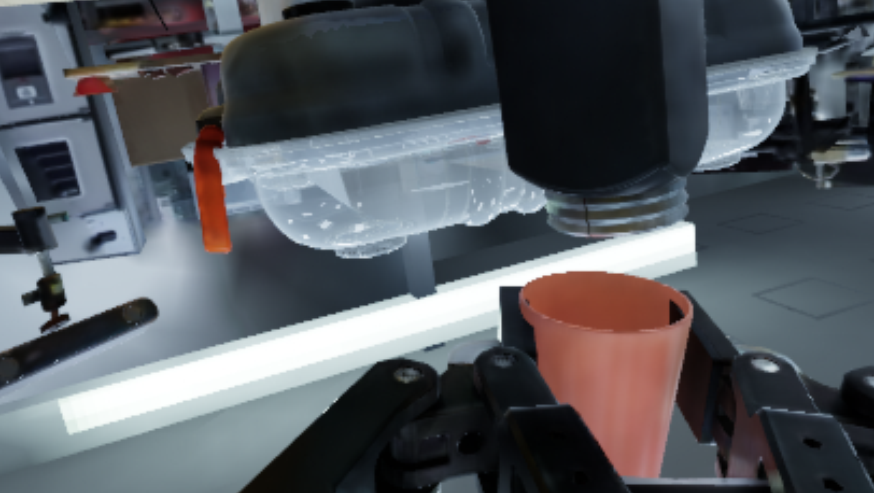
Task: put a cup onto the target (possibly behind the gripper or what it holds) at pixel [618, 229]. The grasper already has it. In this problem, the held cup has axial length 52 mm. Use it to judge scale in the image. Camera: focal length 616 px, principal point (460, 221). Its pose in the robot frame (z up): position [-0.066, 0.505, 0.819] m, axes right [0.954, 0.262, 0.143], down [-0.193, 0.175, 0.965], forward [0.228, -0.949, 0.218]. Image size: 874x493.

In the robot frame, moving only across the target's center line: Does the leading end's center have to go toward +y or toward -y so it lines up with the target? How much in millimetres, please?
+y, 5.0 mm
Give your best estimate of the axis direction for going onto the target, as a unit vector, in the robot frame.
[0.00, 0.00, -1.00]
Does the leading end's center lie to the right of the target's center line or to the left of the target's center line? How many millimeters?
Left, 4.7 mm
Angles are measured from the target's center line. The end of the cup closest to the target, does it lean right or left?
It leans right.
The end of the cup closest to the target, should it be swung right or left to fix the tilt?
It should be swung left.
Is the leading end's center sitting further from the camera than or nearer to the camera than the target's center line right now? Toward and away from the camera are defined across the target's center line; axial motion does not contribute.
Further
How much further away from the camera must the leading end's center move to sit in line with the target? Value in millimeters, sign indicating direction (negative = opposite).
-3.2
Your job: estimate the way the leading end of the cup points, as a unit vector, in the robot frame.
[0.13, 0.05, -0.99]
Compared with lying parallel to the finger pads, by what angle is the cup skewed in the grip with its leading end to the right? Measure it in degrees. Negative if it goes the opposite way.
-1
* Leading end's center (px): (604, 295)
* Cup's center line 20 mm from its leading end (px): (600, 372)
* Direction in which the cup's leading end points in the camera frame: [0.00, -0.97, -0.23]
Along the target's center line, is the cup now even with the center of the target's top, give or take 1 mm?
No
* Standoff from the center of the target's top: 16.9 mm
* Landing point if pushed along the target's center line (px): (597, 227)
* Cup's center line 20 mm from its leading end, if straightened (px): (611, 372)
